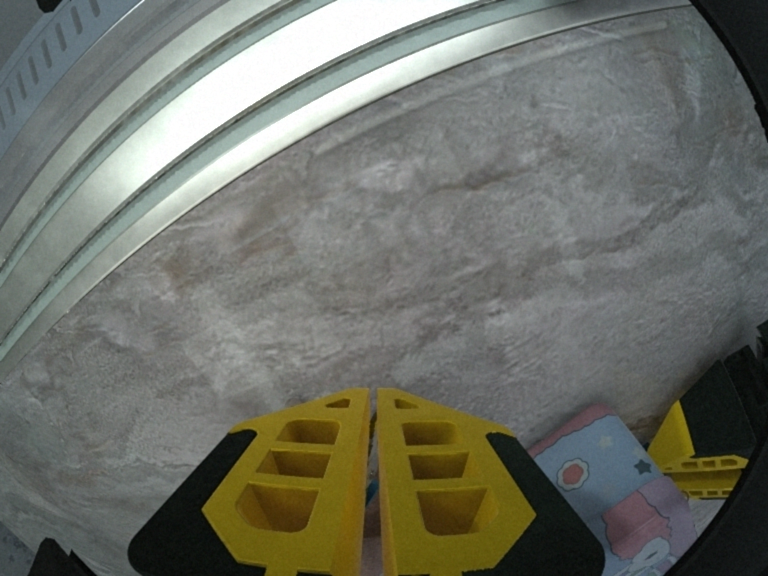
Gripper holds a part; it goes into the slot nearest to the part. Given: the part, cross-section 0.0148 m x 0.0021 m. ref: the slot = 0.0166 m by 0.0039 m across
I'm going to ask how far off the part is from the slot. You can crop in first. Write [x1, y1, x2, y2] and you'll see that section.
[280, 380, 450, 550]
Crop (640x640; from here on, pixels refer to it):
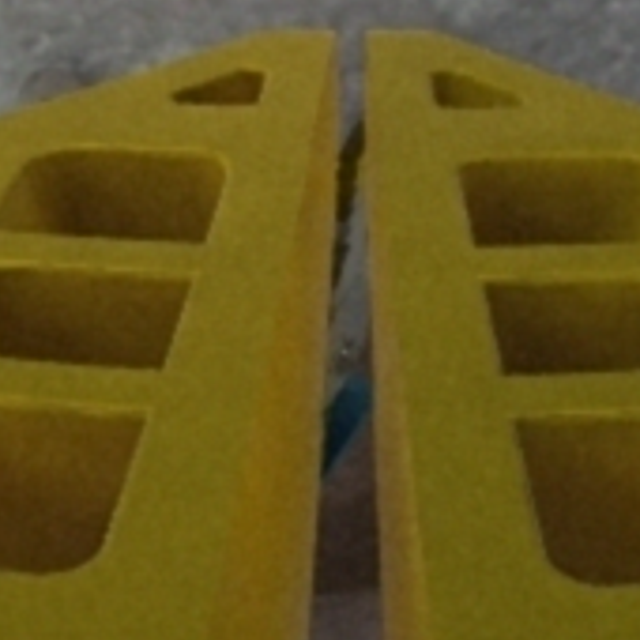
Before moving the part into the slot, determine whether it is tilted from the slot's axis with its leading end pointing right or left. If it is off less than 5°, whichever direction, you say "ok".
ok
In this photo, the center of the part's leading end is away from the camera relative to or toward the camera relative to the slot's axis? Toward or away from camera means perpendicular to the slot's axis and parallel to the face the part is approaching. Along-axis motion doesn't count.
Away
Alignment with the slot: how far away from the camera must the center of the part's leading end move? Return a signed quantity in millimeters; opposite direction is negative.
-3.0
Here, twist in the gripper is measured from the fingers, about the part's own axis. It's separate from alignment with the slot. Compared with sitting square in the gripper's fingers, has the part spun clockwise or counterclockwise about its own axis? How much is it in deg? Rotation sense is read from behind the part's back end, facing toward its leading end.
25.4° clockwise
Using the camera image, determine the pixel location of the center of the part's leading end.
[327, 388]
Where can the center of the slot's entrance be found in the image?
[314, 452]
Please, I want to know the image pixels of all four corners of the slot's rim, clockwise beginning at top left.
[336, 383], [374, 400], [290, 526], [248, 506]
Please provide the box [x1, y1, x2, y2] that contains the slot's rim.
[248, 383, 374, 526]
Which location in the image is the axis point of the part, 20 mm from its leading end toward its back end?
[349, 235]
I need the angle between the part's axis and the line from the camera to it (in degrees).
37.8
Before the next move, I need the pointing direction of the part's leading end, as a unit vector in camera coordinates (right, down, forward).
[-0.11, 0.92, 0.37]
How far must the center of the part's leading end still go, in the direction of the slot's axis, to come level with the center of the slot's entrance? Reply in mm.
5.9 mm
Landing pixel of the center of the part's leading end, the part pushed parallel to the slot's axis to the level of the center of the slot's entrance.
[320, 427]
